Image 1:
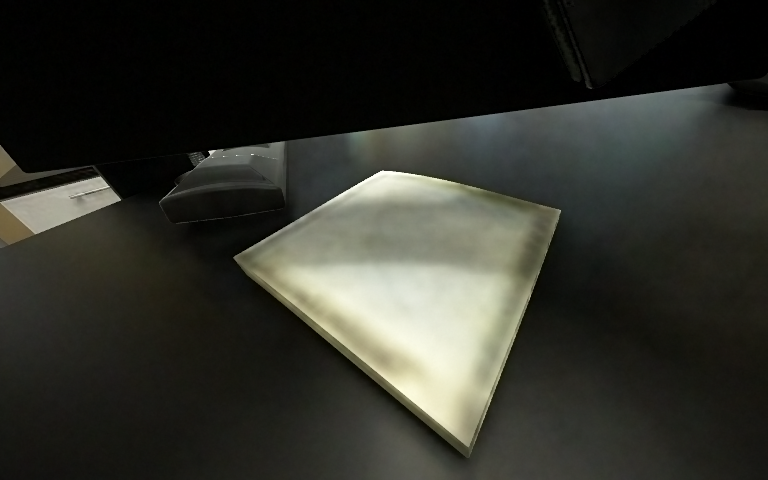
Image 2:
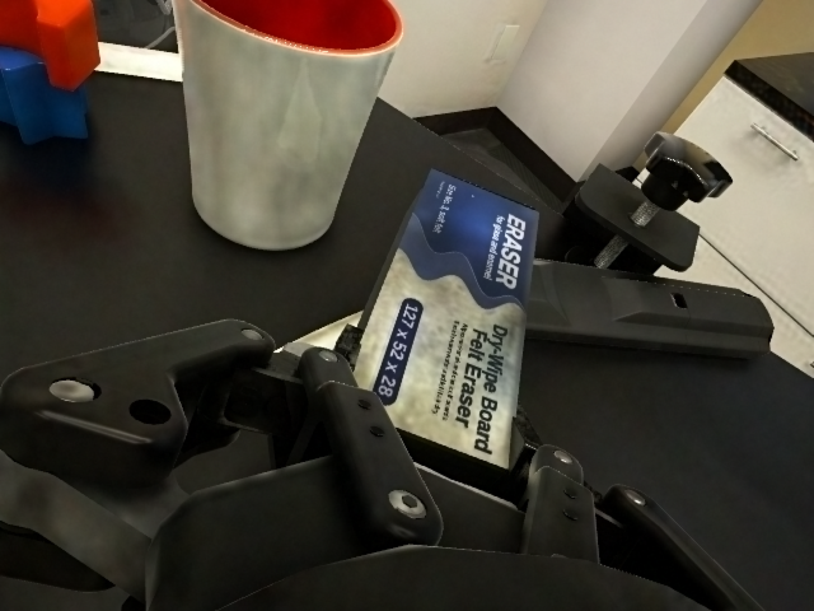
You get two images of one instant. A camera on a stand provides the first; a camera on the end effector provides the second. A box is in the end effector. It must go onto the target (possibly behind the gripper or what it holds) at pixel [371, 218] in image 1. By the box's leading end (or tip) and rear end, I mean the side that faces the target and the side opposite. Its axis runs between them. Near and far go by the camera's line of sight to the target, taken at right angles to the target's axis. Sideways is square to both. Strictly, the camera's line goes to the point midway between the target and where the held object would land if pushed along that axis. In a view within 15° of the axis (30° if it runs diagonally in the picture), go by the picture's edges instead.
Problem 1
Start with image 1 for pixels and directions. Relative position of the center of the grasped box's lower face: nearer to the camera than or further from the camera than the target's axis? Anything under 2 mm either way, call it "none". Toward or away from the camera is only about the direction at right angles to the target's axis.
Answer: none

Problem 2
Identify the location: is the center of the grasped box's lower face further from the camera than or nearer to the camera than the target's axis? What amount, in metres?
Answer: further, 0.0001 m

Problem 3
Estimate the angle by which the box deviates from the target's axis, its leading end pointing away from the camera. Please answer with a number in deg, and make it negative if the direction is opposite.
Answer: 1

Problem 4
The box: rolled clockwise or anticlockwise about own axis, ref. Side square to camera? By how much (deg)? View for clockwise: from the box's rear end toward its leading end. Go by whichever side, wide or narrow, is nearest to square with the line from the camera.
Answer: clockwise, 11°

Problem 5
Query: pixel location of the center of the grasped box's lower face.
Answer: (349, 110)

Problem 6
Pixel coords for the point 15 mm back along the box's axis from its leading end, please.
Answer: (335, 34)

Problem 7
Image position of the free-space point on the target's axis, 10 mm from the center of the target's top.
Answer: (366, 191)

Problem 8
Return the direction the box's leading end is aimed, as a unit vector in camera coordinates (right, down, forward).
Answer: [0.13, 0.79, 0.60]

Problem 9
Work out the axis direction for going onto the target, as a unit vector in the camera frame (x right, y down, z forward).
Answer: [0.13, 0.80, 0.58]

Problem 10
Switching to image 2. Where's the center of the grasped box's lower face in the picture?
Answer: (430, 330)

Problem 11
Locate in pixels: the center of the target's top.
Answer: (404, 374)

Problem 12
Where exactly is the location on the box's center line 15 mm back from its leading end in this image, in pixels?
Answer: (443, 307)

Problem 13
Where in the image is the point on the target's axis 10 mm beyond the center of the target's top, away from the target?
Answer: (411, 362)

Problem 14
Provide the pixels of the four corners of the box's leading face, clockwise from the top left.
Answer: (406, 211), (510, 254), (466, 513), (303, 450)

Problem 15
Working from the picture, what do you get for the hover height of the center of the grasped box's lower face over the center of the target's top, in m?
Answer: 0.0331 m

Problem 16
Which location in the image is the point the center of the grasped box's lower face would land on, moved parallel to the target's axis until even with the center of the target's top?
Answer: (404, 373)

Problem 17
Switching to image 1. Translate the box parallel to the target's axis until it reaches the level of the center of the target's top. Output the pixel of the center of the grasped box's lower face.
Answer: (370, 218)
